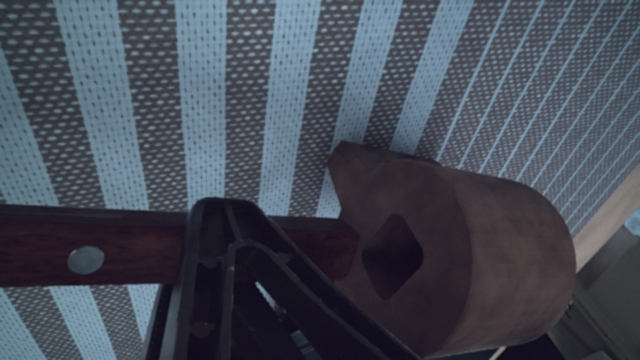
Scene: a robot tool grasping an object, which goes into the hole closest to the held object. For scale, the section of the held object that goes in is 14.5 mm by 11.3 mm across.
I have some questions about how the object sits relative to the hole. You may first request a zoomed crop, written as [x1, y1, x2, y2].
[270, 140, 430, 300]
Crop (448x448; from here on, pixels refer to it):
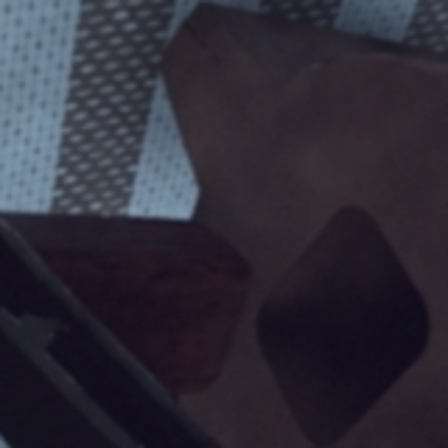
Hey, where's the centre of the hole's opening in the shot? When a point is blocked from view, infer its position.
[336, 326]
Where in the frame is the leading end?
[213, 306]
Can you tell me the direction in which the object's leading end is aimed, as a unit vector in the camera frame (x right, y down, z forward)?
[0.81, 0.10, 0.58]
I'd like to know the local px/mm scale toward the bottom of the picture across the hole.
10.8
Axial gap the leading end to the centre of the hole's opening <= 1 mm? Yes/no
No
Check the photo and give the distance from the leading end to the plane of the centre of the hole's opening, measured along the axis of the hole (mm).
9 mm
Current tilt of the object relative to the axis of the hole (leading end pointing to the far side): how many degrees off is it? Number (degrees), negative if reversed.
0
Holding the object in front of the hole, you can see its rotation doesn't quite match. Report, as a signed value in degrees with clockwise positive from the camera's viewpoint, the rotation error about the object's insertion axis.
-21 degrees
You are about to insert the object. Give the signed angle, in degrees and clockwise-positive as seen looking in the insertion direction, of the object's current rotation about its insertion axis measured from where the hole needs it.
-21°
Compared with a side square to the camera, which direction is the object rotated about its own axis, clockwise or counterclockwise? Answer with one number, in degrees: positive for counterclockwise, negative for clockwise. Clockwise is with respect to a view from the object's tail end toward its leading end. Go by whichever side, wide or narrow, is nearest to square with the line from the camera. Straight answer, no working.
-29
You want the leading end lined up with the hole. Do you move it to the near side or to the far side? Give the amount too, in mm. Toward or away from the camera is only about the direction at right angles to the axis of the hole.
Near side, 7 mm
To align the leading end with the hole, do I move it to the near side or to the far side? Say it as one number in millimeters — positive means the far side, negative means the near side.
-7
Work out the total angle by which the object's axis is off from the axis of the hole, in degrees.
1°
